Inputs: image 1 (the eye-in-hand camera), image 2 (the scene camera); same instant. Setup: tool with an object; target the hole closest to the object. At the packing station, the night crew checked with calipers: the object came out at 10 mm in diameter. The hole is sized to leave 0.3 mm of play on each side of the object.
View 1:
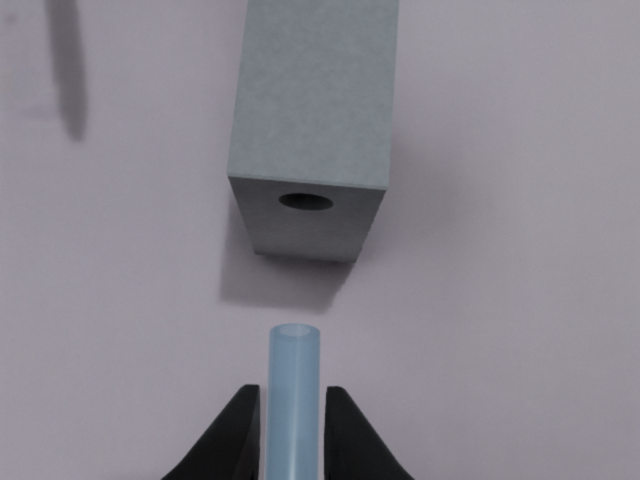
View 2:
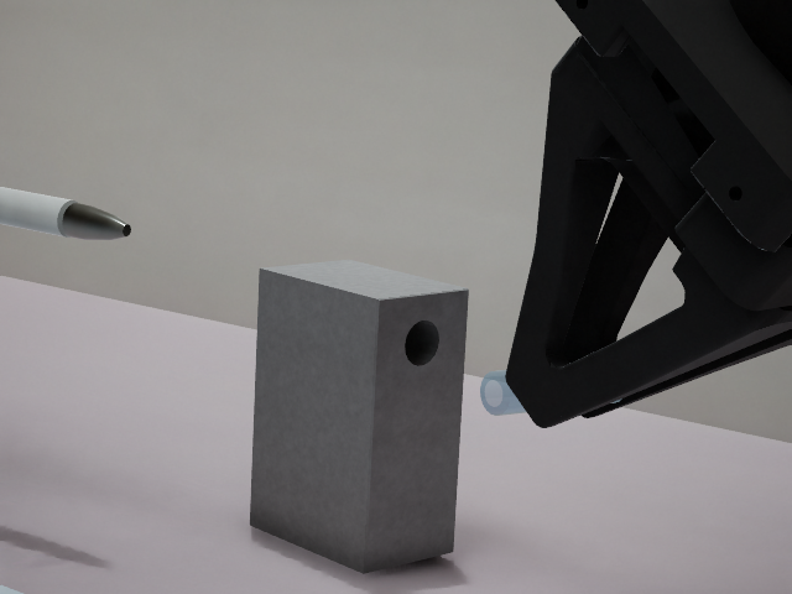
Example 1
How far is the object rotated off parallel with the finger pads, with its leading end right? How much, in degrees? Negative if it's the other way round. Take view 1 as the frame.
0

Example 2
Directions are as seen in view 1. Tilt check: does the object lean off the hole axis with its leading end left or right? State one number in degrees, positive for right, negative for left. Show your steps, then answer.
Leading end at [294, 330]
20 mm back along its center line: [292, 437]
If it were straight, that would be at [284, 438]
The difference has a component of 7.2 px right
At about 5.52 px/mm, that's 7.2 / 5.52 = 1.3 mm
Its tail end leans asin(1.3 / 20) = 4° that way, so its leading end points left
Answer: -4

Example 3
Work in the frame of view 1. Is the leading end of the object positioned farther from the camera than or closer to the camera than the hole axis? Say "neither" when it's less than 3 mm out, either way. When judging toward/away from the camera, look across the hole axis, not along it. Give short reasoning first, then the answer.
View 1: leading end at [294, 330], hole at [306, 202]
View 2: leading end at [493, 393], hole at [422, 343]
Let g be the gap along the axis, d the offset away from view 1's camera, and s the offset to the right in view 1
s ≈ 0.1 mm
In view 1 it looks 24.9 mm out along the axis: 0.96 g + 0.29 d = 24.9
In view 2 it looks 6.4 mm across the axis (down is positive): 0.96 d - 0.28 s = 6.4
Solving: g = 23.9 mm, d = 6.7 mm
Answer: farther

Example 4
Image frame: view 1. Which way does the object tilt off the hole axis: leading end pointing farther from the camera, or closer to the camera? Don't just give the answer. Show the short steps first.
If it were straight, the object would be seen about 85° from end-on
It's seen about 69° from end-on
Its tail end leans 85 - 69 = 16° closer to the camera, so its leading end points farther from the camera
Answer: farther

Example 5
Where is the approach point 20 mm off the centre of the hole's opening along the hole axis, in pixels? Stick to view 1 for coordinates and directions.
[296, 305]

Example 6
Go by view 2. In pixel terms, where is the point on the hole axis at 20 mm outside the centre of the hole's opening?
[483, 360]

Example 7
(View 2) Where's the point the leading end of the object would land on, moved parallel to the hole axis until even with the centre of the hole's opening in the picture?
[420, 371]

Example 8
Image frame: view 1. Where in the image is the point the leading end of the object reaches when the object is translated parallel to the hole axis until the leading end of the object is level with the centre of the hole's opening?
[305, 211]

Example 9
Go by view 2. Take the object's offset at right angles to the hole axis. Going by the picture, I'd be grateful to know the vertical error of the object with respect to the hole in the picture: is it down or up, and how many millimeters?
Down, 6.4 mm

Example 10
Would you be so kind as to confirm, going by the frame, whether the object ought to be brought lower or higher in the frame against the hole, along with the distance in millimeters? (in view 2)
Higher, 6.4 mm

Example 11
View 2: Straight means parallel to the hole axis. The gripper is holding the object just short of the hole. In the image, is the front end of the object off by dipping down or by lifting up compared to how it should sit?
down
